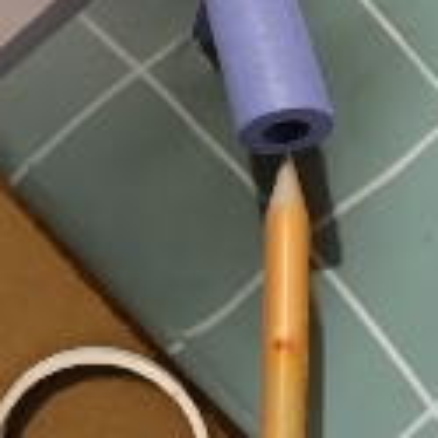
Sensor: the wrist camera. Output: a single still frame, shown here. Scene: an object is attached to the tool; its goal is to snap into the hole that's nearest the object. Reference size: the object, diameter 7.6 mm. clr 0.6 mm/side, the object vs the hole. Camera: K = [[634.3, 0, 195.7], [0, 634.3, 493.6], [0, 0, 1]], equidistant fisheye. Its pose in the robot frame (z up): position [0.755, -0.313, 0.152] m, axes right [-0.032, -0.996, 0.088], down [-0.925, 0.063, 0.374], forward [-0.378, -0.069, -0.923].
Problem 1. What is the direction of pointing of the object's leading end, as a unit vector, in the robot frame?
[0.95, -0.09, -0.29]
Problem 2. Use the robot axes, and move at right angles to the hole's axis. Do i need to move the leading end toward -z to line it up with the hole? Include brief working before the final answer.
Move to the right ≈ 0.6 mm, along [0.20, -0.95, 0.26]
Move further from the camera ≈ -3.4 mm, along [-0.29, -0.31, -0.91]
z: 0.6 × 0.26 + -3.4 × -0.91 = 3.2 mm
Answer: no
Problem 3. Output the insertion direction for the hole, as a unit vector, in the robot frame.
[0.93, 0.11, -0.34]
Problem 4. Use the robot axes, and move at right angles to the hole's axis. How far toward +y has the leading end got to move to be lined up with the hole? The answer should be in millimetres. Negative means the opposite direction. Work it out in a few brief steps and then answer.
Move to the right ≈ 0.6 mm, along [0.20, -0.95, 0.26]
Move further from the camera ≈ -3.4 mm, along [-0.29, -0.31, -0.91]
y: 0.6 × -0.95 + -3.4 × -0.31 = 0.5 mm
Answer: 0.5
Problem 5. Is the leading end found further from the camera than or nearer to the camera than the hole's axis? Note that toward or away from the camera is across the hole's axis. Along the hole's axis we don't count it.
further
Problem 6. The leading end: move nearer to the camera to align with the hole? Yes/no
yes
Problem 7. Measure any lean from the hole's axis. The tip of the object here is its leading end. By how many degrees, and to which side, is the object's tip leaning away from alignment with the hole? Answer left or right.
12 degrees, right
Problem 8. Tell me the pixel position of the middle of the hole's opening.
(286, 132)
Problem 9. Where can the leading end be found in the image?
(287, 148)
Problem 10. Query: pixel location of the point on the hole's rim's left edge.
(261, 137)
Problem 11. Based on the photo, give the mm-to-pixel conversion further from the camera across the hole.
2.6
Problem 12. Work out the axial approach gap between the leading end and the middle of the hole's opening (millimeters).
1.6
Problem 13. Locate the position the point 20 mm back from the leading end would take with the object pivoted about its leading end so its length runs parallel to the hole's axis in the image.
(310, 248)
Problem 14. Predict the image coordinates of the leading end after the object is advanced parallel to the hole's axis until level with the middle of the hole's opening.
(285, 140)
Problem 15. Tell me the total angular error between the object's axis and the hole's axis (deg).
12
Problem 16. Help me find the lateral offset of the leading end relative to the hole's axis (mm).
3.4
